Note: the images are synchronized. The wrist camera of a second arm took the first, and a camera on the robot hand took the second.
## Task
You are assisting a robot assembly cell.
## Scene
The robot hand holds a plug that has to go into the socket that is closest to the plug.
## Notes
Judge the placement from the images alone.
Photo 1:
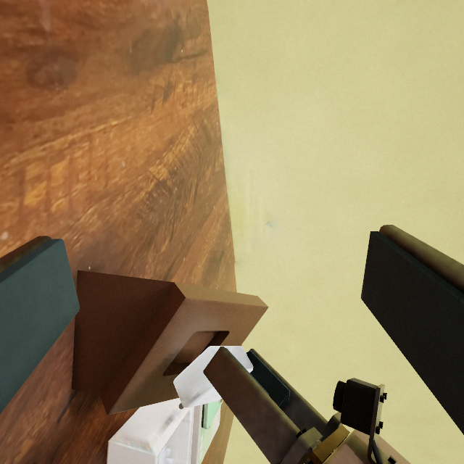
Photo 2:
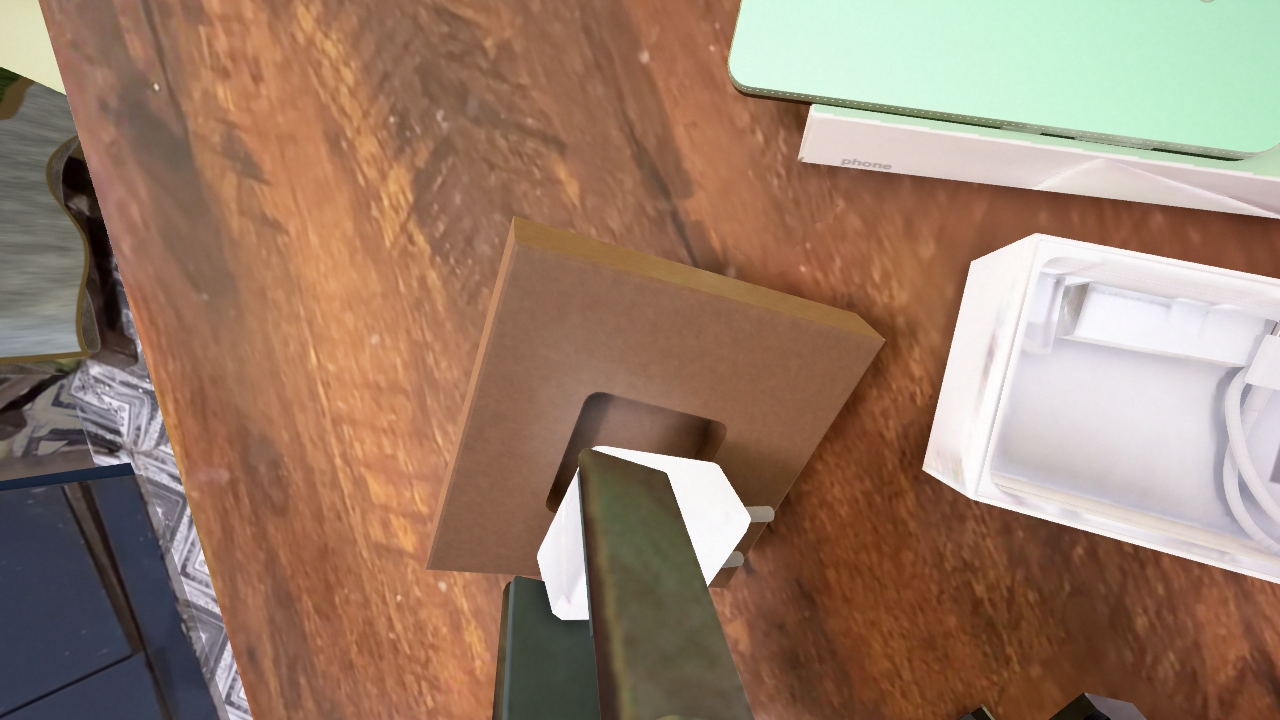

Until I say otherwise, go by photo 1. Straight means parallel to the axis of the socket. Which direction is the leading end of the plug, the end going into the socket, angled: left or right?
right
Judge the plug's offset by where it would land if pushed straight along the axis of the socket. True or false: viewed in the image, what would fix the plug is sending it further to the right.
False
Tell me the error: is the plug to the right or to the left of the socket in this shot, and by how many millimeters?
To the right, 2.5 millimeters
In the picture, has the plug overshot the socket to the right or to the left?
It has overshot to the right.
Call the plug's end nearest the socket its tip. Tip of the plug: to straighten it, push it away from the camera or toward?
Away
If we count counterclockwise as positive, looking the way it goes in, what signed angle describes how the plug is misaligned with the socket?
-3°
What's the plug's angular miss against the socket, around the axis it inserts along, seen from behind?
3 degrees clockwise
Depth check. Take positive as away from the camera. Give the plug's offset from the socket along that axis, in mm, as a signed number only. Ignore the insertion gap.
-4.6
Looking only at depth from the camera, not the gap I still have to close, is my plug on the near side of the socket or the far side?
It's on the near side.
